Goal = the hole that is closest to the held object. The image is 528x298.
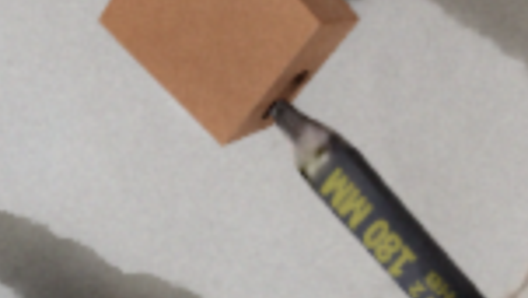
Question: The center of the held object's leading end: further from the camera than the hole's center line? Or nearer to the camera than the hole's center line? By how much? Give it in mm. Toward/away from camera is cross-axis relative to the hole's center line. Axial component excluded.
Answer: Unclear from this view: somewhere between 10.0 mm nearer and 5.0 mm further. A closer look or another angle would help.
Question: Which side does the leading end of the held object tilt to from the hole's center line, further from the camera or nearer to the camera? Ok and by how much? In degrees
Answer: Further, 4°
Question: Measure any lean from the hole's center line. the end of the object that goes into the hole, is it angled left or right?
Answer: right
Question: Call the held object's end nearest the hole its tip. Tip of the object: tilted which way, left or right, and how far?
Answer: 2° to the right
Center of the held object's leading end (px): (276, 105)
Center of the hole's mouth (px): (285, 94)
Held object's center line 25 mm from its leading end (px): (355, 194)
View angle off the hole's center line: 78°
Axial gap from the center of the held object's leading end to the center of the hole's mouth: 0.9 mm
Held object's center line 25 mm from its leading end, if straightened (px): (358, 191)
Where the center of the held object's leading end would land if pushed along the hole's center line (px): (273, 102)
